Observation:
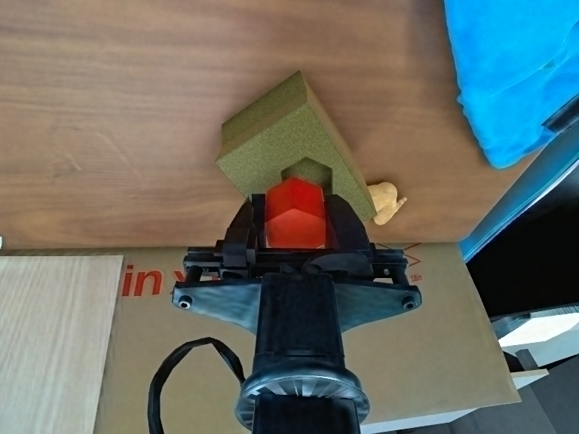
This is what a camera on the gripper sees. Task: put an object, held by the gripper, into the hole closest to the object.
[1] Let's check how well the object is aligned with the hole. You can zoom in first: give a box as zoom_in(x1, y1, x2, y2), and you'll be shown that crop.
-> zoom_in(200, 100, 350, 250)
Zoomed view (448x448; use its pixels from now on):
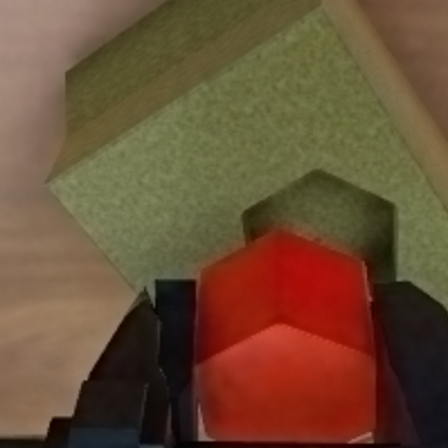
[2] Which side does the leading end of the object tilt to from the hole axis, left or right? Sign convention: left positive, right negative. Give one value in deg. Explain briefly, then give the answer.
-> Leading end at (284, 301)
20 mm back along its center line: (285, 374)
If it were straight, that would be at (282, 362)
The difference has a component of 3.0 px right
At about 5.7 px/mm, that's 3.0 / 5.7 = 0.5 mm
Its tail end leans asin(0.5 / 20) = 1° that way, so its leading end points left
Answer: 1
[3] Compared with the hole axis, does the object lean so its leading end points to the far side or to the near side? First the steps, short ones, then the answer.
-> If it were straight, the object would be seen about 32° from end-on
It's seen about 40° from end-on
Its tail end leans 40 - 32 = 8° to the far side, so its leading end points to the near side
Answer: near side
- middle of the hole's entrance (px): (320, 247)
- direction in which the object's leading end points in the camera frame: [0.00, -0.68, 0.74]
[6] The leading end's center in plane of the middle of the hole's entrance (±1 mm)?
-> no
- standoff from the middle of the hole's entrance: 20.6 mm
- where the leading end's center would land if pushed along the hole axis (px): (285, 248)
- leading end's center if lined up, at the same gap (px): (322, 300)
